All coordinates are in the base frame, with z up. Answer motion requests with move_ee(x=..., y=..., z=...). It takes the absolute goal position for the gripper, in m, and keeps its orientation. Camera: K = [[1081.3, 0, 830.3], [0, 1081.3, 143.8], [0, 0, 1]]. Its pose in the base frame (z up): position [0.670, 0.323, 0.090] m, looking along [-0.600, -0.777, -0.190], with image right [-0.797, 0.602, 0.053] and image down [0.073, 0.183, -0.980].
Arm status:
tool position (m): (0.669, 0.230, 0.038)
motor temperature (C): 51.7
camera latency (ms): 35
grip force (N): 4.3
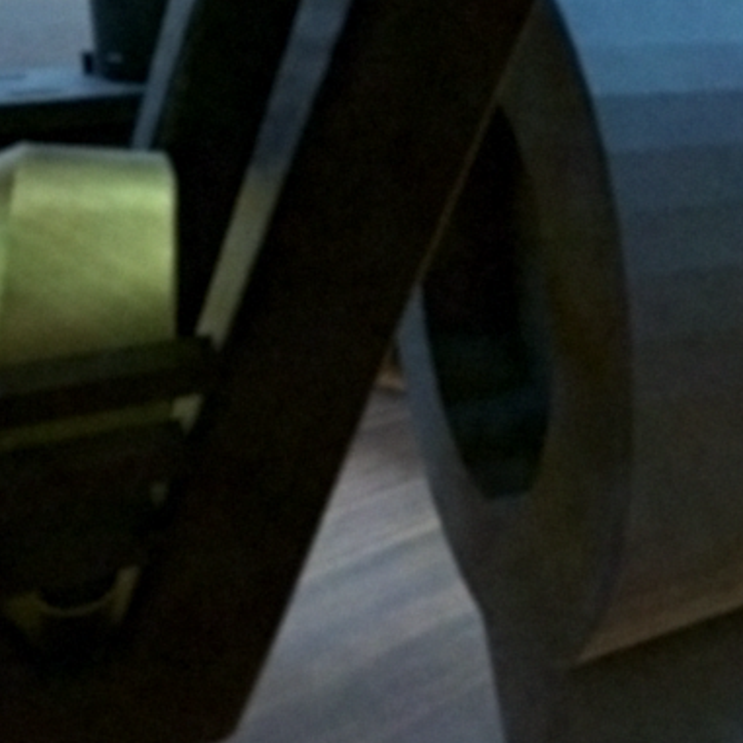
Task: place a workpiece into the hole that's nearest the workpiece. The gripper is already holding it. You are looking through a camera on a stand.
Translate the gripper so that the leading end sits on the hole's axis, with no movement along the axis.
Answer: move_ee(x=0.669, y=0.224, z=0.042)
